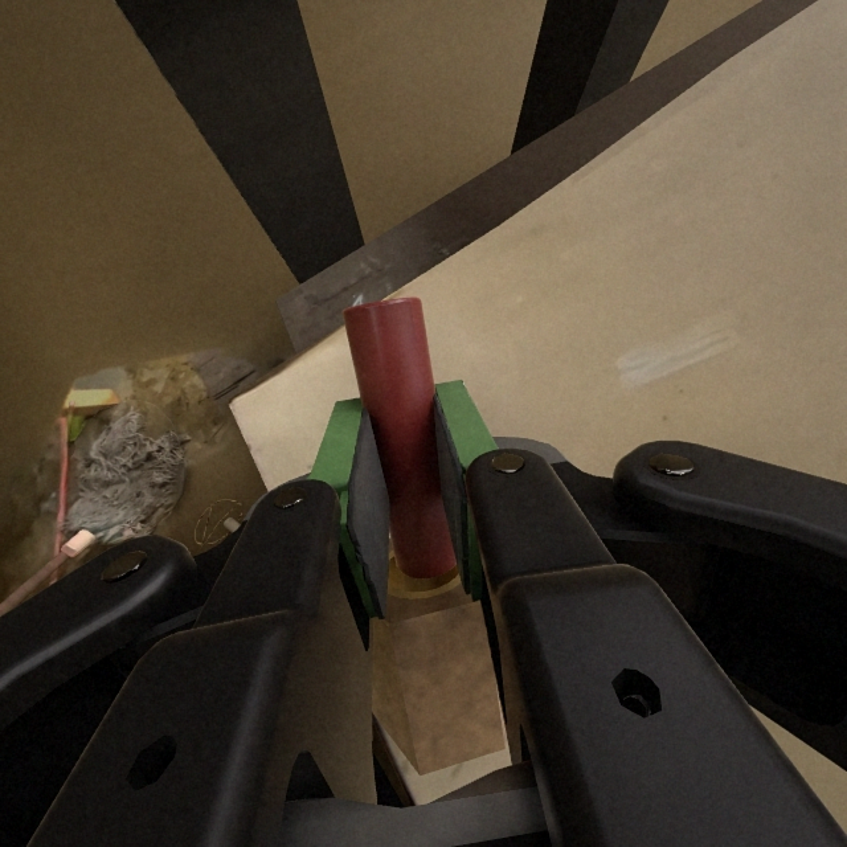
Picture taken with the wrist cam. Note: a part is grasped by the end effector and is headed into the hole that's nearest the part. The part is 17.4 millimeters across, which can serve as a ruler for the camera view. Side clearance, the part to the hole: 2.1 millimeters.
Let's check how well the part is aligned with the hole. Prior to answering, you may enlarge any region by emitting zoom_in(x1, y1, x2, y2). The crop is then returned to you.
zoom_in(280, 230, 680, 630)
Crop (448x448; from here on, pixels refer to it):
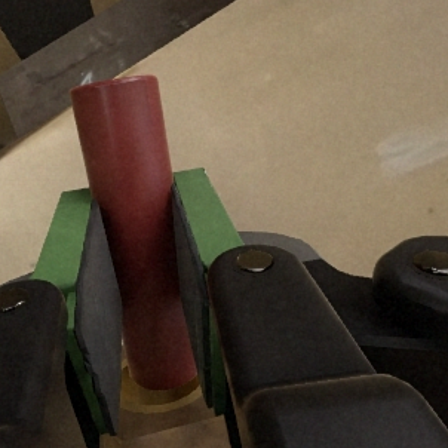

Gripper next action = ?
Tilt the part's tail end 4° away from the camera, pivoting on its leading end. Move the part 1.6 mm left. Then guide it straight in.

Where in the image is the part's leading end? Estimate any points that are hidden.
[165, 367]

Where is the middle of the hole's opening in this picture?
[160, 375]

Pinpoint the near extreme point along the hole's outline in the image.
[165, 404]

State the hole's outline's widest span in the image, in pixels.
91 px

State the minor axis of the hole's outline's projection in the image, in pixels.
53 px

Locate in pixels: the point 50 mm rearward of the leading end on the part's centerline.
[127, 162]

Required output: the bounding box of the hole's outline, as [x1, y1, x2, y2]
[116, 350, 204, 405]

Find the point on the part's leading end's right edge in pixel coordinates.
[201, 359]

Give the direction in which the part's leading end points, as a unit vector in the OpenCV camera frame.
[0.16, 0.95, 0.27]

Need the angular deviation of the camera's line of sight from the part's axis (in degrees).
54°

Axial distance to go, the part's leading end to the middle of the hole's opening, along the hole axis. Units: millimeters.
2.0 mm

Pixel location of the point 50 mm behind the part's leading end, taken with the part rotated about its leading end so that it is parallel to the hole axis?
[130, 160]

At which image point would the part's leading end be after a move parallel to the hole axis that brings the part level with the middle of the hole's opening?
[167, 374]

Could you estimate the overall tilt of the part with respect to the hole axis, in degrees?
4°
